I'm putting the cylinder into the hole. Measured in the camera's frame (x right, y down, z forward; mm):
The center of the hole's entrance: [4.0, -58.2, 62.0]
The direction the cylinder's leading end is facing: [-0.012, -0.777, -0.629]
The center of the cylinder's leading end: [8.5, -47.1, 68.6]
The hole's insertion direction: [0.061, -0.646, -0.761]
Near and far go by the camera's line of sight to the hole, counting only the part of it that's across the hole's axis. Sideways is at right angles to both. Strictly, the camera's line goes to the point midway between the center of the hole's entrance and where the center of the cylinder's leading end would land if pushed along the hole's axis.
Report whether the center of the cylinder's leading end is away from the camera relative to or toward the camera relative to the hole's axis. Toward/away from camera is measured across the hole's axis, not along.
Toward

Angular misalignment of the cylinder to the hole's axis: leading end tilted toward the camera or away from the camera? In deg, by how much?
Away, 10°

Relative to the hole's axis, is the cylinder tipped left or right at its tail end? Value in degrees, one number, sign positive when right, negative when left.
+5

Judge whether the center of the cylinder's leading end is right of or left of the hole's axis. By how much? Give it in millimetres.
Right, 5.5 mm
